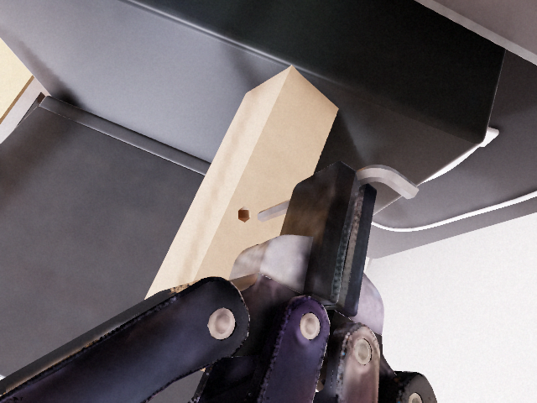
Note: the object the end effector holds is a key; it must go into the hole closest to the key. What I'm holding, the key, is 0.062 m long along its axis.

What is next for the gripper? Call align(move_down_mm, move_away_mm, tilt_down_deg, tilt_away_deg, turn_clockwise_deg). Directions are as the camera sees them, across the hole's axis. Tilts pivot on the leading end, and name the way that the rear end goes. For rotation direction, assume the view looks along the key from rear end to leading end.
align(-1.2, 8.8, 11, 1, 0)
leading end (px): [261, 216]
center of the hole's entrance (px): [244, 214]
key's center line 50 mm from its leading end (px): [352, 180]
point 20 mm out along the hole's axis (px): [267, 213]
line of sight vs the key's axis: 32.5 deg
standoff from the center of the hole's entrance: 29.5 mm
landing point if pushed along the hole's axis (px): [227, 217]
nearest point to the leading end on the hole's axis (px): [280, 213]
